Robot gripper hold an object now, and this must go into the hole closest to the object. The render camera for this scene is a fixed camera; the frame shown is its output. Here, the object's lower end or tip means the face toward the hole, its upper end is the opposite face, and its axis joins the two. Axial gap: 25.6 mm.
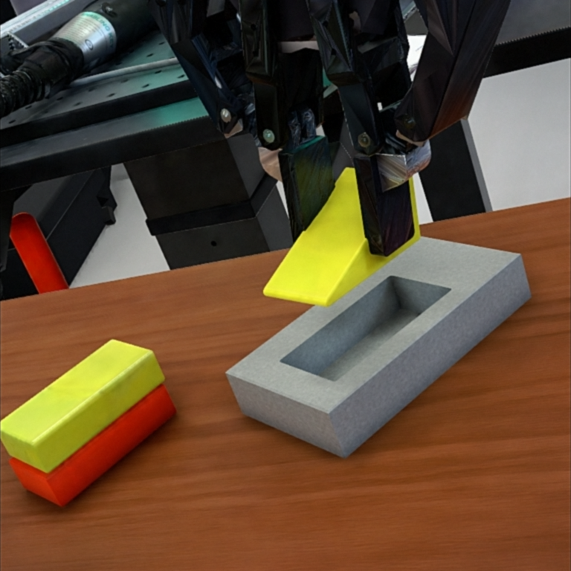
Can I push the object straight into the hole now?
No. Tilt the object's upper end 8 deg left and 2 deg closer to the camera, pivoting on its lower end. Roll it 11 deg clockwise, as seen from its upper end. Then slide it straight in.
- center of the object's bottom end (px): (344, 267)
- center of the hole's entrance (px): (365, 325)
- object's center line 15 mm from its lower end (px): (338, 229)
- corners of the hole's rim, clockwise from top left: (277, 361), (390, 275), (452, 288), (336, 382)
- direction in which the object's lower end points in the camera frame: [0.18, 0.89, 0.41]
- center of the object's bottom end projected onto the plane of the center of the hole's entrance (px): (364, 325)
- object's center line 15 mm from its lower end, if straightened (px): (332, 231)
